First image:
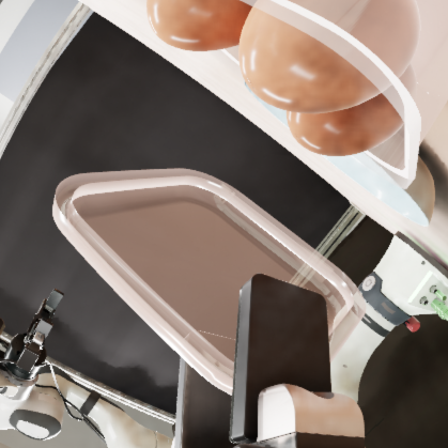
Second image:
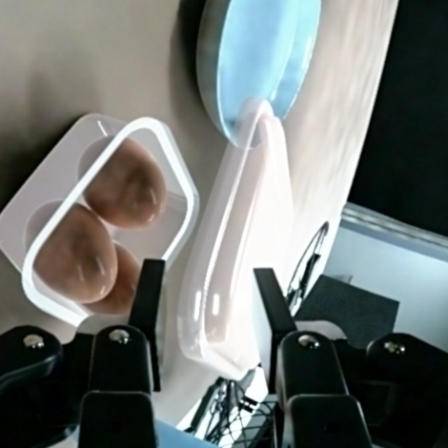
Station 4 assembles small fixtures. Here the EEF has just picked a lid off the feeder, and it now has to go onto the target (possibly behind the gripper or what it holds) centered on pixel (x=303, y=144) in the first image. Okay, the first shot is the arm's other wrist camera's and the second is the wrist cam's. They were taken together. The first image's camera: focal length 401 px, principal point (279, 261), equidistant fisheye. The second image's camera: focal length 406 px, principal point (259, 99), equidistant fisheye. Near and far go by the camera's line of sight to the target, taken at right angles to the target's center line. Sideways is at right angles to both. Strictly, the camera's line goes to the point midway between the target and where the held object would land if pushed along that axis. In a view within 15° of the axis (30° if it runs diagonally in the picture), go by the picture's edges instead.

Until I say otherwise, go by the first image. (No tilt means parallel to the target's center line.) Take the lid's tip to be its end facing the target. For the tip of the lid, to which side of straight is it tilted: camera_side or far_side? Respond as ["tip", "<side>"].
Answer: ["tip", "camera_side"]
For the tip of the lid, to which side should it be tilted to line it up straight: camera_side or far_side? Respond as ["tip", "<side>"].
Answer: ["tip", "far_side"]
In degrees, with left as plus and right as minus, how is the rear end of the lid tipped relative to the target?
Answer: -7°
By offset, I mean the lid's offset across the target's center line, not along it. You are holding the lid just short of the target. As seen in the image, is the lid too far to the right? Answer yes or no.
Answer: Yes
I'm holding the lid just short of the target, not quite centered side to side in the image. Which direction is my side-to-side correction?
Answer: Leftward.
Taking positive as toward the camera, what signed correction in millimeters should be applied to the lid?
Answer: -1 mm
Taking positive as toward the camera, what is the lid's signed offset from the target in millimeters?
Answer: +1 mm
